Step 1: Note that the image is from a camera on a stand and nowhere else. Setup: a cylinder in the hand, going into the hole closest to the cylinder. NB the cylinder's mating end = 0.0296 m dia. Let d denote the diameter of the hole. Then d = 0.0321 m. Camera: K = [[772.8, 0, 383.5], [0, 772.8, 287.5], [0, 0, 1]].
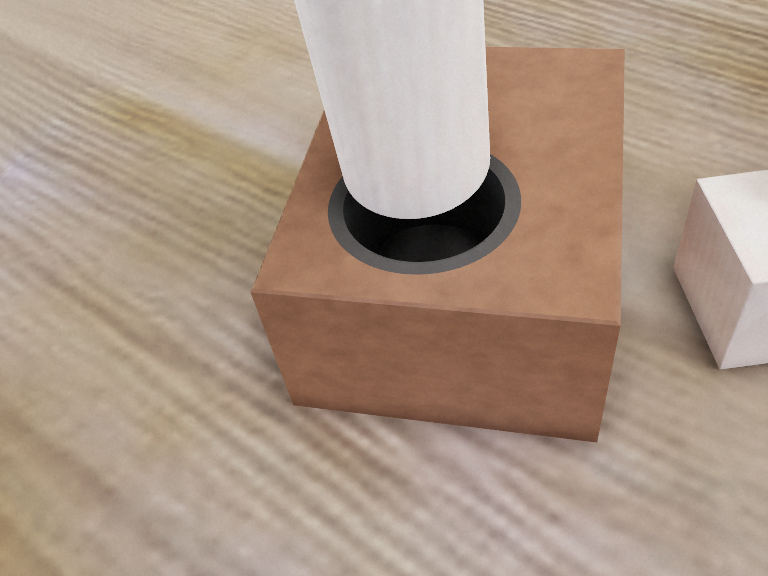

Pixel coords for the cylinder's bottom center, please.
[415, 161]
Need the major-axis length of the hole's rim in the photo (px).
162
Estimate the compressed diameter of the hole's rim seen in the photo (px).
112
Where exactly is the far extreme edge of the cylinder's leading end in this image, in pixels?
[410, 110]
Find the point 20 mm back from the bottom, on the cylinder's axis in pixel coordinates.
[403, 84]
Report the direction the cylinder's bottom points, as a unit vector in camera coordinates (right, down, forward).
[0.14, 0.55, 0.82]
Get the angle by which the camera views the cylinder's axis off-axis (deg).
43.5
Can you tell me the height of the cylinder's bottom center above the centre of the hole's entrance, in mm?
4.4
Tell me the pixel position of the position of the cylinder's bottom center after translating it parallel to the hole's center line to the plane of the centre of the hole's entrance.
[417, 178]
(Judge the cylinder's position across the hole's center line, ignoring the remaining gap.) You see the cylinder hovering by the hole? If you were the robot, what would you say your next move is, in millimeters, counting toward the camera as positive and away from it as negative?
+7.1 mm
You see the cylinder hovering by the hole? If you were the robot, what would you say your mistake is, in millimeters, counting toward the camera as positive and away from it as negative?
-7.1 mm
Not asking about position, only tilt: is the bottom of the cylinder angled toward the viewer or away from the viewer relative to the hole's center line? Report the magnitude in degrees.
6.1 degrees away
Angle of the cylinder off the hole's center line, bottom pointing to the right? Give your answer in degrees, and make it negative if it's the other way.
1.9
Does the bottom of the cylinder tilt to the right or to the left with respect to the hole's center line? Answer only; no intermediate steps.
Right
